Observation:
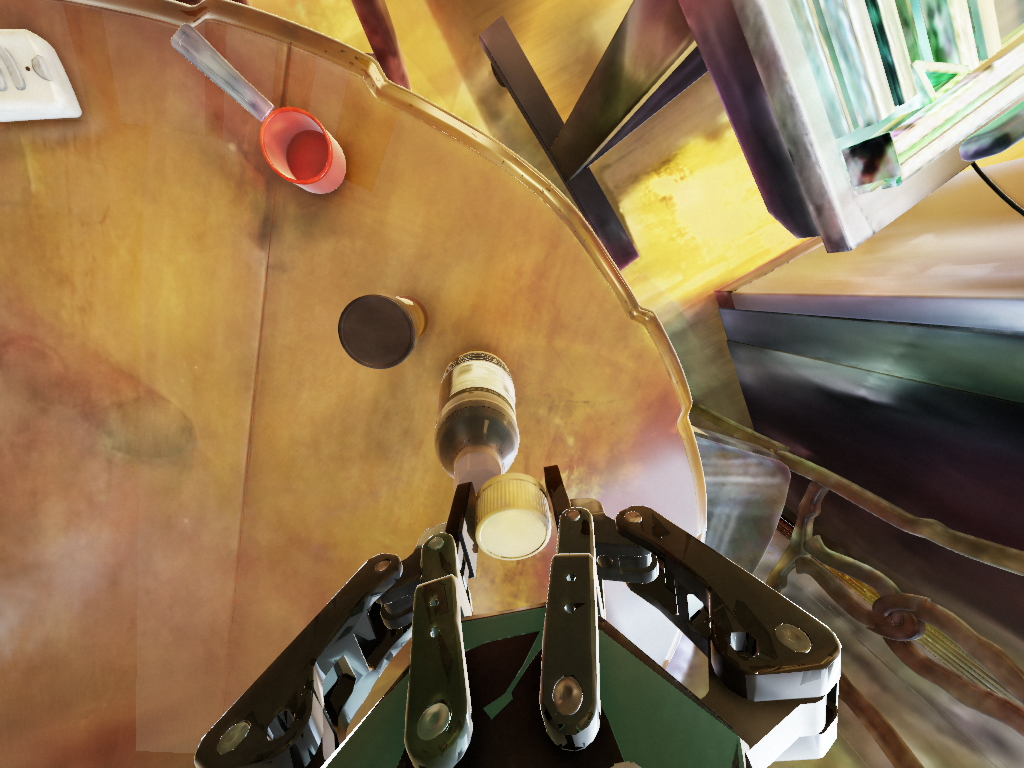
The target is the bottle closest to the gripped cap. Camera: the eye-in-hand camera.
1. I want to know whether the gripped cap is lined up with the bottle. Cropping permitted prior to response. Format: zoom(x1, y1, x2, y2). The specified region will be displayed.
zoom(420, 430, 610, 620)
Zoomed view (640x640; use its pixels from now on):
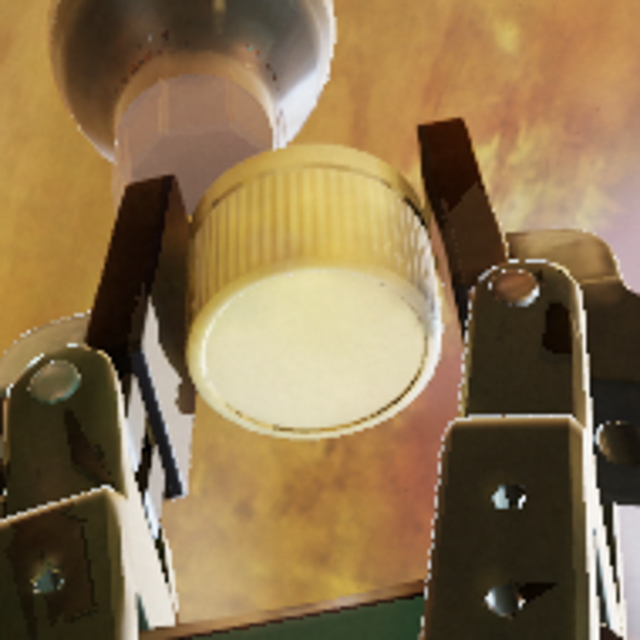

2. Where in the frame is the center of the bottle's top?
(204,204)

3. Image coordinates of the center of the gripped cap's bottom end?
(308,238)

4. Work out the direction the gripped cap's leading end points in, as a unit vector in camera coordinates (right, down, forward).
[-0.06, -0.44, 0.90]

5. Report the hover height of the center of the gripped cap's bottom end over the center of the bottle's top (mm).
10.1

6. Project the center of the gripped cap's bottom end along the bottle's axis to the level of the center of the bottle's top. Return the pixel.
(300,197)

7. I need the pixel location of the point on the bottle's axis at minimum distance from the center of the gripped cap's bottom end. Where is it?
(206,245)

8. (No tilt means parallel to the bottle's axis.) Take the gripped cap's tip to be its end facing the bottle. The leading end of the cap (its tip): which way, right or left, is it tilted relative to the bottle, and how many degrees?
Right, 4°

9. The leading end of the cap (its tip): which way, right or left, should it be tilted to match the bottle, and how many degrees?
Left, 4°

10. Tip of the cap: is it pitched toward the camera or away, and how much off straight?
Toward, 10°

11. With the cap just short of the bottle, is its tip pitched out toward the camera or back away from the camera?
Out toward the camera

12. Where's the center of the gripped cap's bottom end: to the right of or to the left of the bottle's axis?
Right
